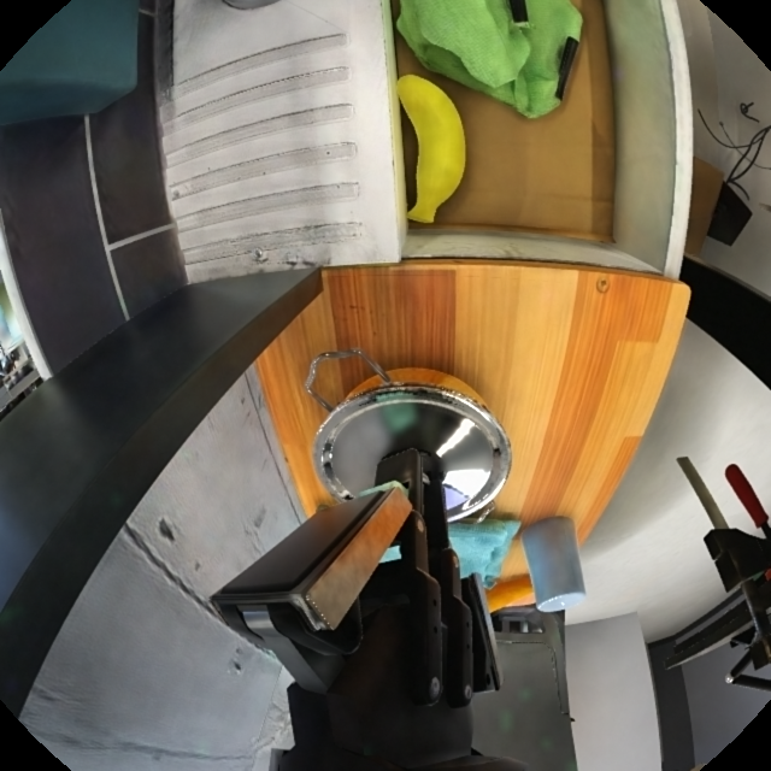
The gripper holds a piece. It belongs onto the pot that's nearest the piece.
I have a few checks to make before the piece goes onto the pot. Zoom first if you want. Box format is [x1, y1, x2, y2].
[180, 250, 540, 610]
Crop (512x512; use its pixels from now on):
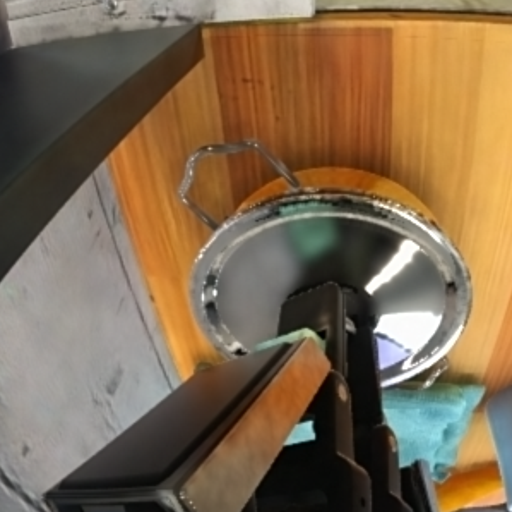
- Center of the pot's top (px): [331, 306]
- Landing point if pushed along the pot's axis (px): [330, 301]
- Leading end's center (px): [329, 308]
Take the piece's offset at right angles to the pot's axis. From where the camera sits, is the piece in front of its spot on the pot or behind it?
in front
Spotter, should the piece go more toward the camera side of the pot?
No
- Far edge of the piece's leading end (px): [324, 377]
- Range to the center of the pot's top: 17.6 cm
